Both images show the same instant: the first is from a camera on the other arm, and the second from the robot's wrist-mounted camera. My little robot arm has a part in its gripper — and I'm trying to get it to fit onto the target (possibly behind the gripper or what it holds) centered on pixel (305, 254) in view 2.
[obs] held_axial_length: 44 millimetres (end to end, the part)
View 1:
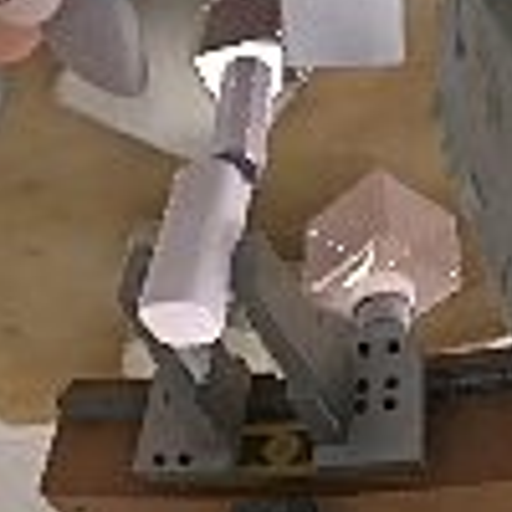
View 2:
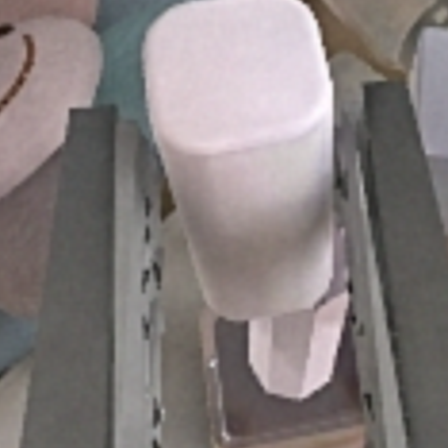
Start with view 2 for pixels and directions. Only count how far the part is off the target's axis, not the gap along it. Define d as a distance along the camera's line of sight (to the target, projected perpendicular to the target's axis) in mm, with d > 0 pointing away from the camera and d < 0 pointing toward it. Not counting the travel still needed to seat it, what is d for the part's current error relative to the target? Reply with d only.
-1.4
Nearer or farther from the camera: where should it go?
farther
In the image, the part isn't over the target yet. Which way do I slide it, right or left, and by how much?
Right, 5.4 mm
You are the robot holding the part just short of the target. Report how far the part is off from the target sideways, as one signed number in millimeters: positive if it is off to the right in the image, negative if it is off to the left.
-5.4 mm
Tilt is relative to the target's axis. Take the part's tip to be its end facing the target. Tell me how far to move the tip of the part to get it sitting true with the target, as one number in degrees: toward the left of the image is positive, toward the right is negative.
4°
